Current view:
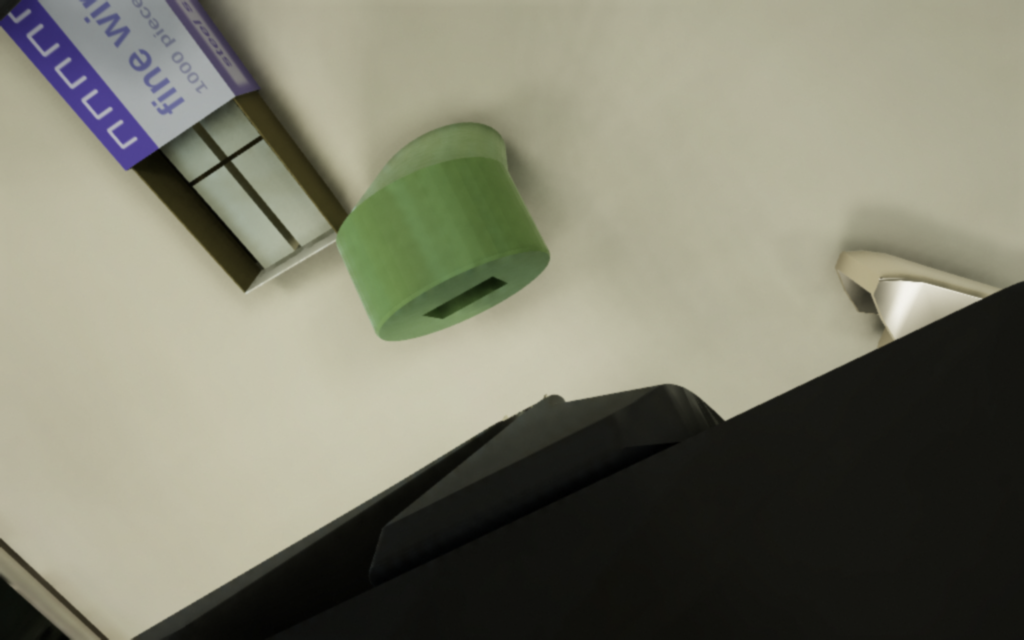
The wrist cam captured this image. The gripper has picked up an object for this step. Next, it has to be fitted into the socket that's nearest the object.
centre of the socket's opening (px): [466, 298]
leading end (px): [524, 407]
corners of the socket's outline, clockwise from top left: [422, 315], [492, 276], [507, 283], [443, 319]
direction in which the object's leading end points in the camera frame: [-0.48, -0.87, -0.02]
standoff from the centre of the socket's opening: 0.022 m
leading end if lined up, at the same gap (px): [519, 409]
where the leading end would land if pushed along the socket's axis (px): [472, 301]
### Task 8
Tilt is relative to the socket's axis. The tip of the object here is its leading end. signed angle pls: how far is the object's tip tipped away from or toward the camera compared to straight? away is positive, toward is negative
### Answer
-11°
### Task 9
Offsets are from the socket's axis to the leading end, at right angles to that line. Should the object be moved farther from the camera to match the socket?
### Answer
No
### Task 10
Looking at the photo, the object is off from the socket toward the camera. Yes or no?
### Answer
No
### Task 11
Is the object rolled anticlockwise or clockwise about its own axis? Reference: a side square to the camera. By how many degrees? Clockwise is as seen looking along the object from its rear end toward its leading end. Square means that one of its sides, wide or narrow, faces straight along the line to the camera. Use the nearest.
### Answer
13 degrees anticlockwise
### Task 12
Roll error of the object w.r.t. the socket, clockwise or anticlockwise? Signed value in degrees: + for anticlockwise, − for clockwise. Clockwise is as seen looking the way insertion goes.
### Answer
-2
